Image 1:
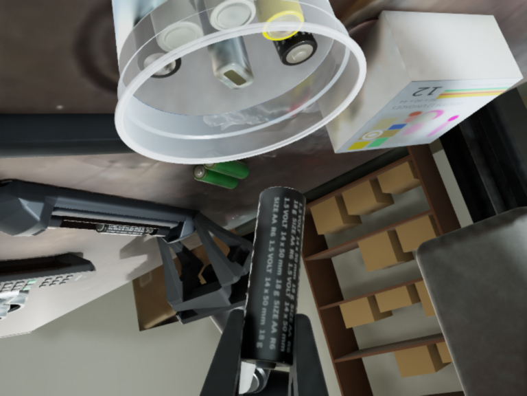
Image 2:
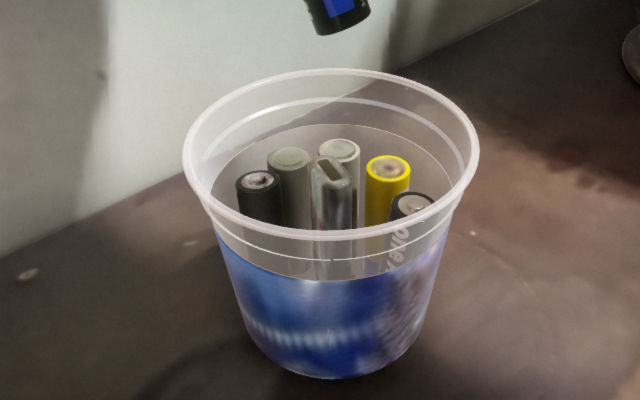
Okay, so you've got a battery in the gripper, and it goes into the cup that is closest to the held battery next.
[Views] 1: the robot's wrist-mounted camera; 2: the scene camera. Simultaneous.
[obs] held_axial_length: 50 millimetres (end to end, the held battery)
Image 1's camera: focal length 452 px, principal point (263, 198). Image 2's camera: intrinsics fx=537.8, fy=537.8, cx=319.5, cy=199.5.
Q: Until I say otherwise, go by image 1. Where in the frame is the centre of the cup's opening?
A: (244, 110)

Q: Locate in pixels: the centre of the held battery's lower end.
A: (283, 195)

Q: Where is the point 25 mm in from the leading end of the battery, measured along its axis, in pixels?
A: (274, 274)

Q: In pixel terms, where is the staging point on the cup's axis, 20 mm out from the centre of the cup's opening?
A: (260, 166)

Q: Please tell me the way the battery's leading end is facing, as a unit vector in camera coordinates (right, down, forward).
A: [0.11, -0.89, 0.44]

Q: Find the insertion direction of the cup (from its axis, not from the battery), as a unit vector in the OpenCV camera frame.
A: [-0.25, -0.93, 0.28]

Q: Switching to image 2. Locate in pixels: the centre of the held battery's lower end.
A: (344, 25)

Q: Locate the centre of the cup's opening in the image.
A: (329, 135)

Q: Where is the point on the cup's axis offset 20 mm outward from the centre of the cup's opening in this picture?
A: (327, 69)

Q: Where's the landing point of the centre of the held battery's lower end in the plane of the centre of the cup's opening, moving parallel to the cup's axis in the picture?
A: (344, 133)

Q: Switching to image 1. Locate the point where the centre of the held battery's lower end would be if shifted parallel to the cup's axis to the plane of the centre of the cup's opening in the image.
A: (257, 106)

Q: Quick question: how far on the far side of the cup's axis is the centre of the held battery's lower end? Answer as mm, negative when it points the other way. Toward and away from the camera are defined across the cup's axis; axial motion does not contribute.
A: -0.1

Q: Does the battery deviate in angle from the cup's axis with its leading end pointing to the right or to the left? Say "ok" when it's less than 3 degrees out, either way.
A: Right

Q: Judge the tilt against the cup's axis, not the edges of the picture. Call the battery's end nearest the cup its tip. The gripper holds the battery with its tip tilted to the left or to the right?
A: The tip is tilted to the right.

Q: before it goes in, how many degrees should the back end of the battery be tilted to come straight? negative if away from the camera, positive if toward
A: -12.1°

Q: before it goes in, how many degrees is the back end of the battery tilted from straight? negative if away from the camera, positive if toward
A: +12.1°

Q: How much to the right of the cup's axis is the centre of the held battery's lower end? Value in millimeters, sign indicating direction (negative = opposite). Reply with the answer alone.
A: 4.3
